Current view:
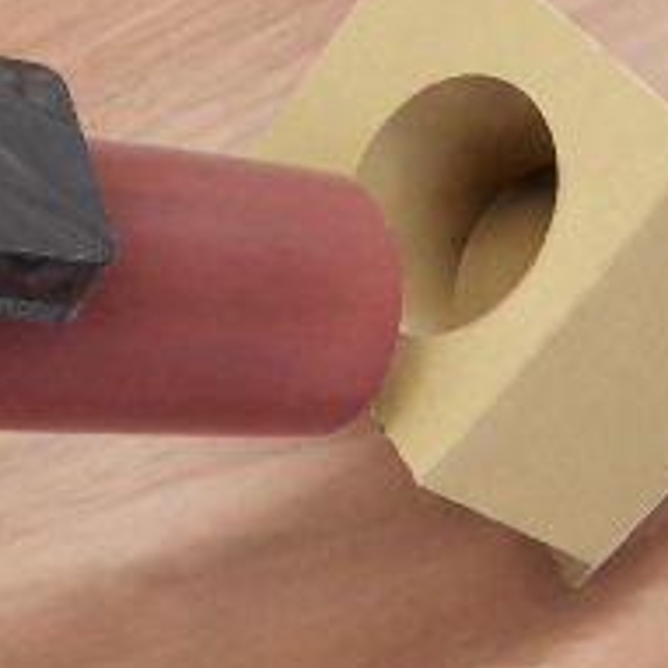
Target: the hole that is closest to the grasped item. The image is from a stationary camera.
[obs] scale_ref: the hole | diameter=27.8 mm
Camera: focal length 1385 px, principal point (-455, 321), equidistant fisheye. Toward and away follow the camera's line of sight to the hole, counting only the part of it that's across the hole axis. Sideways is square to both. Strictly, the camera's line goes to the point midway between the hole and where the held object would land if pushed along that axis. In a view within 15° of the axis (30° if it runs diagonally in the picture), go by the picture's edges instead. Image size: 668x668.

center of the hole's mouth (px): (445, 201)
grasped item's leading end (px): (313, 303)
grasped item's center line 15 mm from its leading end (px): (197, 293)
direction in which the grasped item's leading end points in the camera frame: [0.99, 0.05, 0.16]
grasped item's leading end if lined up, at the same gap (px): (407, 176)
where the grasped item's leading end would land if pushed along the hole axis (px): (353, 324)
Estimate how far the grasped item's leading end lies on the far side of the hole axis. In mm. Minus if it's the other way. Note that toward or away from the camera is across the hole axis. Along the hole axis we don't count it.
3.3
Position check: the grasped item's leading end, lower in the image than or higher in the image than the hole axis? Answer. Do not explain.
lower
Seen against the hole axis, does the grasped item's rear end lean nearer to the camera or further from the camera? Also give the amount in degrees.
2° further
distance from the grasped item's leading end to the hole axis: 16.0 mm
